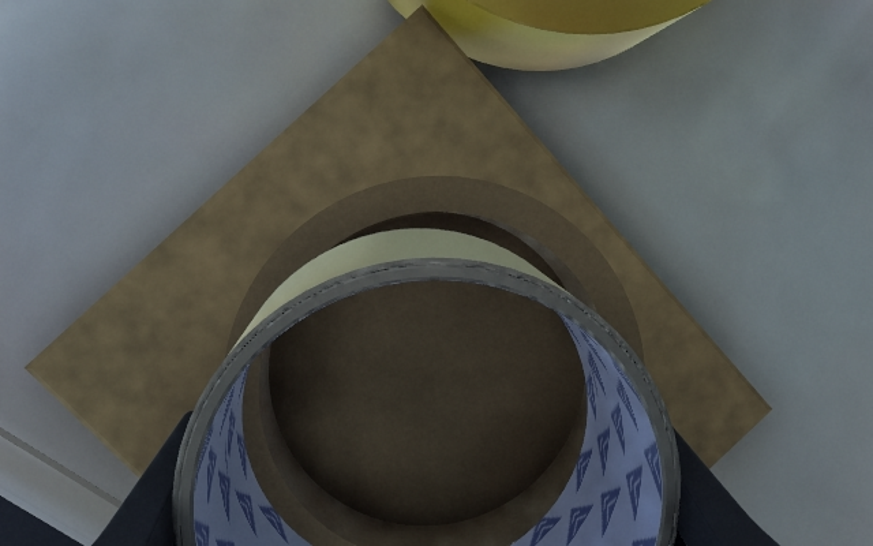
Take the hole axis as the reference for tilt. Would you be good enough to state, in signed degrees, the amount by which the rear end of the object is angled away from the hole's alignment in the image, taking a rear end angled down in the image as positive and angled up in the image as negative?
+5°

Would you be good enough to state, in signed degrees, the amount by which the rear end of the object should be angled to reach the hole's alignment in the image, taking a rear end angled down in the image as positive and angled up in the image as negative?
-5°

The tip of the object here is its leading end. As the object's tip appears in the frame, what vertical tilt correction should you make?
Tip tilted down

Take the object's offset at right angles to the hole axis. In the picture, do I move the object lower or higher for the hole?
Move it higher in the picture.

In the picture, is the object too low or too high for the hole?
It's too low in the picture.

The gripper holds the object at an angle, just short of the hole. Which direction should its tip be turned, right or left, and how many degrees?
Left, 2 degrees

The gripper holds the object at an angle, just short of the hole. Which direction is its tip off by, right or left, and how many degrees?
Right, 2 degrees

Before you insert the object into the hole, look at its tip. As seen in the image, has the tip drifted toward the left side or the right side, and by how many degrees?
The right side, 2 degrees

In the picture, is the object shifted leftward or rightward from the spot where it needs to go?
It's shifted leftward.

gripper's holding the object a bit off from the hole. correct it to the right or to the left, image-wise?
to the right
